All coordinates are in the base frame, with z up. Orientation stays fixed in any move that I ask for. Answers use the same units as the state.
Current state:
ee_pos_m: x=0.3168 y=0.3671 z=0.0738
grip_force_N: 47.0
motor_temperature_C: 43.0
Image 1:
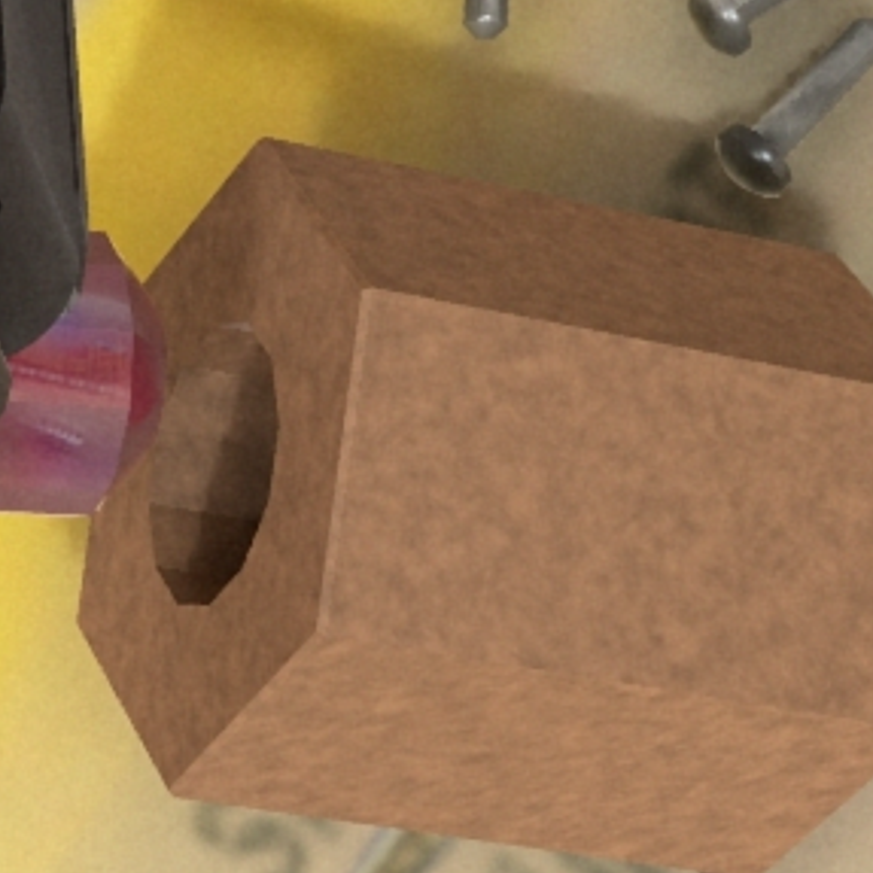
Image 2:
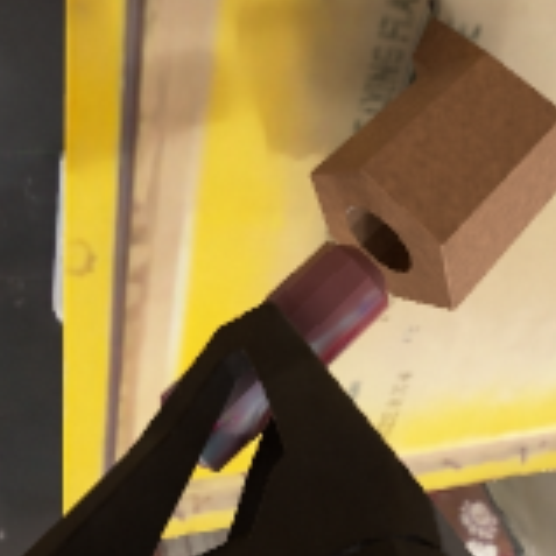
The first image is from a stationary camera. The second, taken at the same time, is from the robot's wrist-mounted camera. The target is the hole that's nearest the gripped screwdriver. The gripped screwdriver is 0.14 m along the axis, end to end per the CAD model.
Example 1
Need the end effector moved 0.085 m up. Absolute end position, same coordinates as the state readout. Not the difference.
x=0.3168 y=0.3671 z=0.1588
